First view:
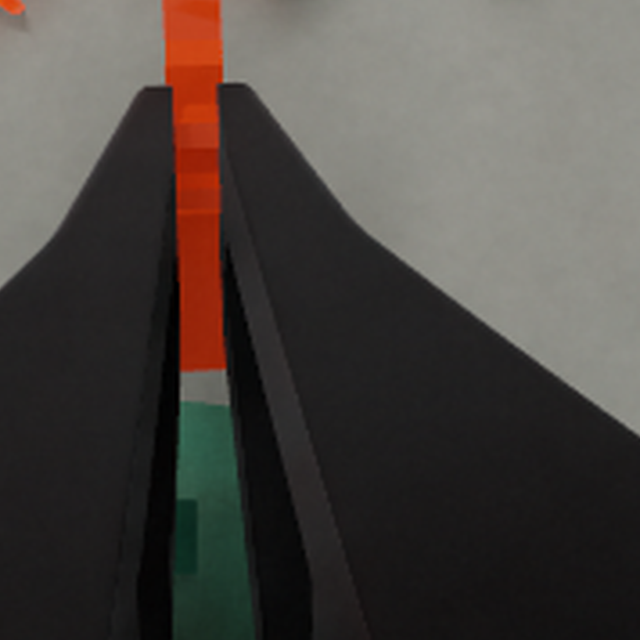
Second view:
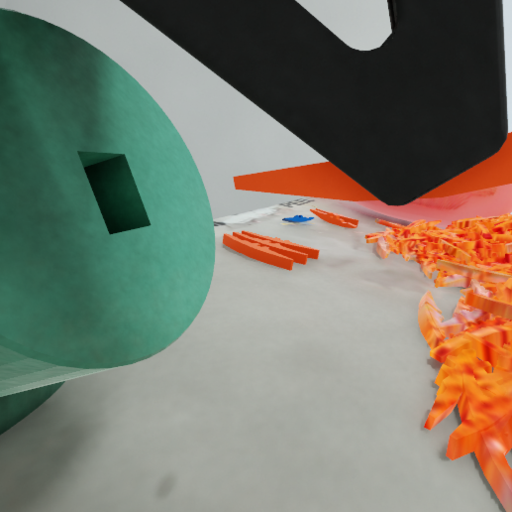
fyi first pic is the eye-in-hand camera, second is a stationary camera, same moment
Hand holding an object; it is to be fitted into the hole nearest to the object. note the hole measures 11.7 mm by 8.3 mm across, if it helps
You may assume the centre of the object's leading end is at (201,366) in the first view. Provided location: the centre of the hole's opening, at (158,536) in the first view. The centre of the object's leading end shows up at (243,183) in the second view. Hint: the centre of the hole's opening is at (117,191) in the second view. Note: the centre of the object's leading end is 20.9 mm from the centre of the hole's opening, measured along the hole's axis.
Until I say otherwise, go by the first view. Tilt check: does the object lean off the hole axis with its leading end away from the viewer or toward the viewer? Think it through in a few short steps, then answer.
If it were straight, the object would be seen about 51° from end-on
It's seen about 60° from end-on
Its rear end leans 60 - 51 = 9° away from the viewer, so its leading end points toward the viewer
Final answer: Toward
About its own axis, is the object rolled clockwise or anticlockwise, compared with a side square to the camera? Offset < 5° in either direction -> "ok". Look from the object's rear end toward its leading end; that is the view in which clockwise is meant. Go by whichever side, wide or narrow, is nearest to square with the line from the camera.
ok
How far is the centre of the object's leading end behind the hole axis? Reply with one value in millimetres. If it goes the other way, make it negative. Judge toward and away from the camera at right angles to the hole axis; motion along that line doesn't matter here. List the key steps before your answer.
The first view: leading end at (201,366), hole at (158,536)
The second view: leading end at (243,183), hole at (117,191)
Let g be the gap along the axis, d the offset away from the first view's camera, and s the offset to the right in the first view
s ≈ 5.4 mm
In the first view it looks 17.4 mm out along the axis: 0.69 g + 0.73 d - 0.02 s = 17.4
In the second view it looks 3.6 mm across the axis (down is positive): 0.99 d - 0.13 s = 3.6
Solving: g = 20.8 mm, d = 4.3 mm
Final answer: 4.3
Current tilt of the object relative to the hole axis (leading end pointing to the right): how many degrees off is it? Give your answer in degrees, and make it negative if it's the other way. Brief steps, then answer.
Leading end at (201,366)
30 mm back along its center line: (194,92)
If it were straight, that would be at (192,109)
The difference has a component of 3.3 px to the right
At about 10.78 px/mm, that's 3.3 / 10.78 = 0.3 mm
Its rear end leans asin(0.3 / 30) = 1° that way, so its leading end points to the left
Final answer: -1
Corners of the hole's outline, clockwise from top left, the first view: (121,500), (196,499), (197,573), (117,574)
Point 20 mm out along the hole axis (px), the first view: (149,402)
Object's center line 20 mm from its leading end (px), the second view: (401,160)
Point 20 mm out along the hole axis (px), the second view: (243,152)
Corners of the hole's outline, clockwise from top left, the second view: (77,151), (124,154), (151,225), (109,234)
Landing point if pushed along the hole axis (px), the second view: (99,227)
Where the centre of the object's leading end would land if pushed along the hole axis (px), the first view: (206,506)
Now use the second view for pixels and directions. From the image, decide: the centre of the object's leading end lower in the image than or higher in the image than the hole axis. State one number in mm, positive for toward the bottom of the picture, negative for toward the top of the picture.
3.8
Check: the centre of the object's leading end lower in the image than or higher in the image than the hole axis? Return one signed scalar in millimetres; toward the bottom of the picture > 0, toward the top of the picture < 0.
3.8
